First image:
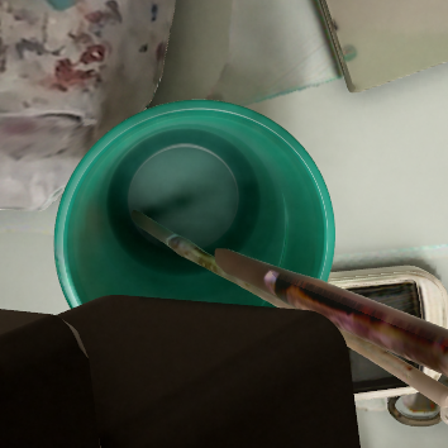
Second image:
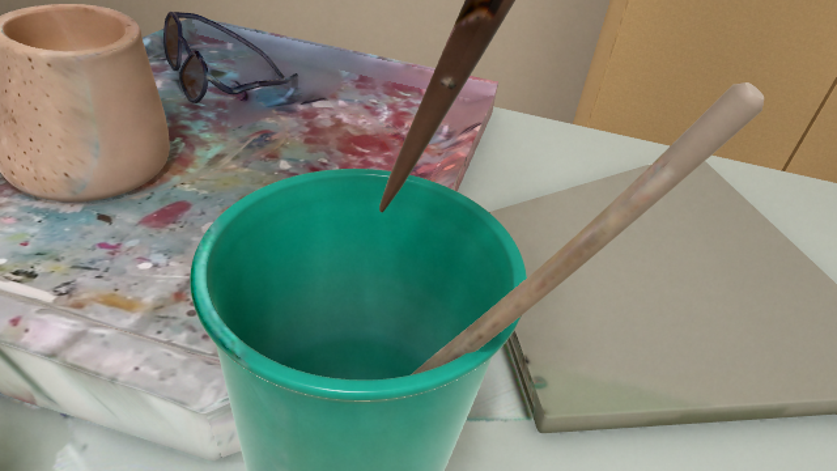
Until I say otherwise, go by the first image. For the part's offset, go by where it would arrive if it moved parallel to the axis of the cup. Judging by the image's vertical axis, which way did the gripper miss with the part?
Down
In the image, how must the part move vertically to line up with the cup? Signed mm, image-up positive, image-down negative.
+2.3 mm
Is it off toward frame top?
No
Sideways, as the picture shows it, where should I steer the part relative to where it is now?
Further left
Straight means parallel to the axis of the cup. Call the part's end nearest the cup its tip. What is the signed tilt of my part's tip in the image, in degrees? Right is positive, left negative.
-18°
